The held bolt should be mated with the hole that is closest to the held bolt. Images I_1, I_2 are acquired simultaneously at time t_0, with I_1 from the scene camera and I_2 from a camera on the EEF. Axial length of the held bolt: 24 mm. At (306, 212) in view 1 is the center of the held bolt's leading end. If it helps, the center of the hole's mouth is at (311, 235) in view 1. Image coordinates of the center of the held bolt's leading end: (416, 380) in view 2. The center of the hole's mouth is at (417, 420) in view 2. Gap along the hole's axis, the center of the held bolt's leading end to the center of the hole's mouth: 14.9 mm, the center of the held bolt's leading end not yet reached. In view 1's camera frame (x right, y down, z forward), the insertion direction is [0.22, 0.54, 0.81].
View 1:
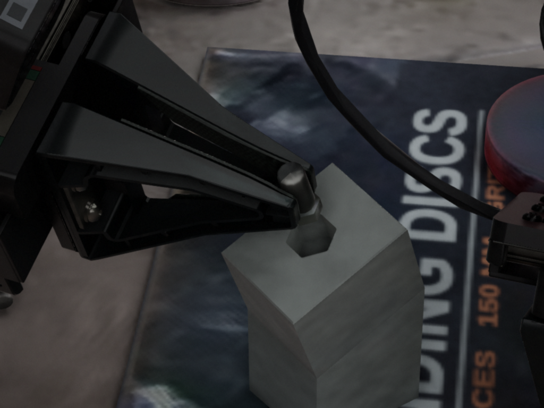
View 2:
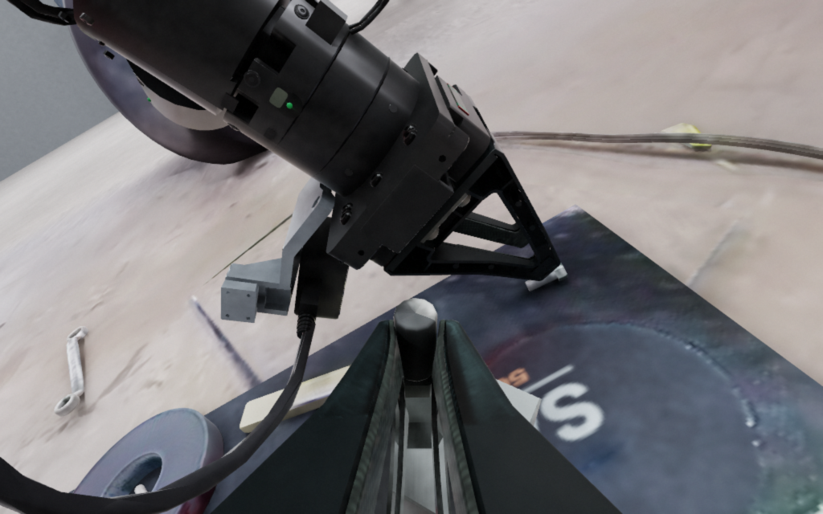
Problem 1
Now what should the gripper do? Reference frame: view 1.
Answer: It's lined up and straight, so guide it straight in.
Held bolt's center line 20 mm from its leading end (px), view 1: (292, 179)
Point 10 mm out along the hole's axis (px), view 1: (305, 219)
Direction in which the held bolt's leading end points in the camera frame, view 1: [0.24, 0.52, 0.82]
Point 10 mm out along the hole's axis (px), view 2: (416, 398)
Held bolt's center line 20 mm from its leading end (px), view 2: (416, 325)
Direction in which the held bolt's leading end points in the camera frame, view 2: [0.00, 0.75, 0.66]
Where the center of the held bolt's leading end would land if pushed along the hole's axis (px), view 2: (417, 414)
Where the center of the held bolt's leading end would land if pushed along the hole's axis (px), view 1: (315, 236)
